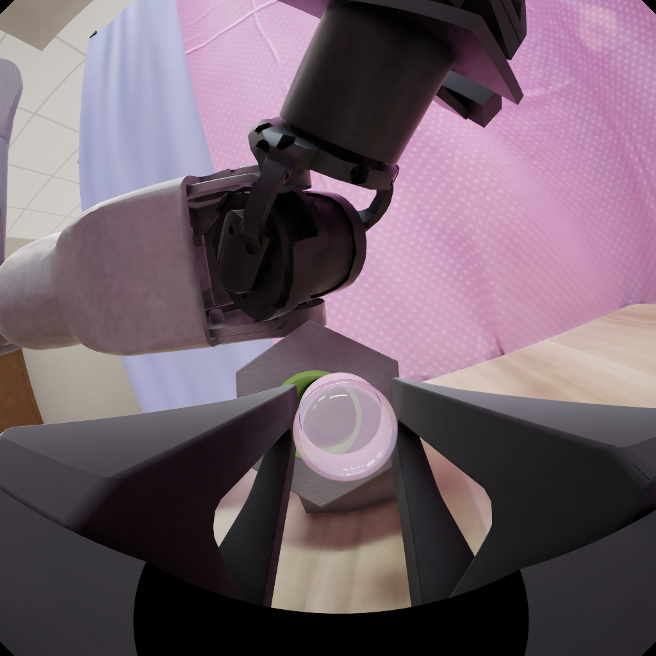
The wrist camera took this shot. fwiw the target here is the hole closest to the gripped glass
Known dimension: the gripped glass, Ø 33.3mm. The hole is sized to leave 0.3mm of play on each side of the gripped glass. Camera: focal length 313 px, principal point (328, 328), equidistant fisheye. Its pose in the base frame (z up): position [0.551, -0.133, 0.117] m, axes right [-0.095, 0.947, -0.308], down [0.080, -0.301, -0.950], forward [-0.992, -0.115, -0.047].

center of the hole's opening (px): (314, 416)
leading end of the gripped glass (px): (340, 414)
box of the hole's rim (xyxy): [276, 375, 355, 456]
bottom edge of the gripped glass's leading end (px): (340, 455)
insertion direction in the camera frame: [0.17, 0.16, 0.97]
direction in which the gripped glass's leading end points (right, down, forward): [0.02, 0.20, 0.98]
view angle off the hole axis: 13.9°
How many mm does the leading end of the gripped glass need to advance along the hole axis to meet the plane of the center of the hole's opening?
Unclear from nearly end-on: about 2 to 16 mm. A look from the side would help.
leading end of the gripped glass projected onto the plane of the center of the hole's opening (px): (341, 413)
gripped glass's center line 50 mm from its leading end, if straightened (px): (313, 436)
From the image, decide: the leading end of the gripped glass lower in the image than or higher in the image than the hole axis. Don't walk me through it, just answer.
higher
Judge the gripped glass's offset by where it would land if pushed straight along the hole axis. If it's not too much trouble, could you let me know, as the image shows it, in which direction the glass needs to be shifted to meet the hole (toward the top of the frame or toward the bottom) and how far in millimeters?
Toward the bottom of the frame, 1.5 mm
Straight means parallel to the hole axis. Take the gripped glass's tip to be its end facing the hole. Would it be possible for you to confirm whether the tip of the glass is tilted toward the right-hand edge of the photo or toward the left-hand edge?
It is tilted toward the left-hand edge.
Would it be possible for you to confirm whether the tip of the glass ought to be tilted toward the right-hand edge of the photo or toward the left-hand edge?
It ought to be tilted toward the right-hand edge.
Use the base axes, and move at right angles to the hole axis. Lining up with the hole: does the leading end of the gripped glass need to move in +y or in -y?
-y
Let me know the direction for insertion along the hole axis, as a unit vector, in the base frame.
[-0.97, 0.00, -0.25]
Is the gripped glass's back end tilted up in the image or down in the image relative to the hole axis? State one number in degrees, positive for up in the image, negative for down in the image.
2.0
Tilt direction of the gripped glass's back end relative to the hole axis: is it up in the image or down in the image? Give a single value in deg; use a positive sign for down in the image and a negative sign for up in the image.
-2.0
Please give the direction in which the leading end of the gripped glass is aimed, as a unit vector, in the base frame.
[-0.96, -0.15, -0.24]
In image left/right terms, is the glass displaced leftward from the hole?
No
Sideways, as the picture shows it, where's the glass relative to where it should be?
Too far right
